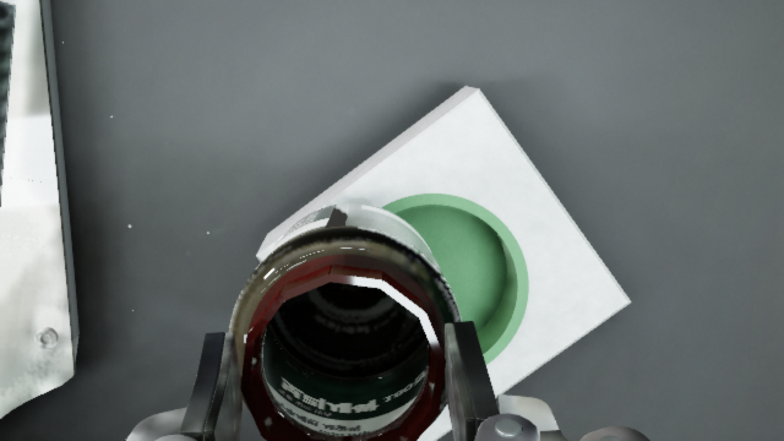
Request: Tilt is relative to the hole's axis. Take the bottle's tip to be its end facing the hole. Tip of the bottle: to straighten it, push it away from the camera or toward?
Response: Toward
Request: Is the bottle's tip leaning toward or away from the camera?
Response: It's leaning away from the camera.
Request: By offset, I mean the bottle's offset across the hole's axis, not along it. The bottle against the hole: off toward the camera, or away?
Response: toward the camera
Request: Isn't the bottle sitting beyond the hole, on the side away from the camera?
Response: No
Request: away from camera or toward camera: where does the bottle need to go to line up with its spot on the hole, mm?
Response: away from camera, 7 mm
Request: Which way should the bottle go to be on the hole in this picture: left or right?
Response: right
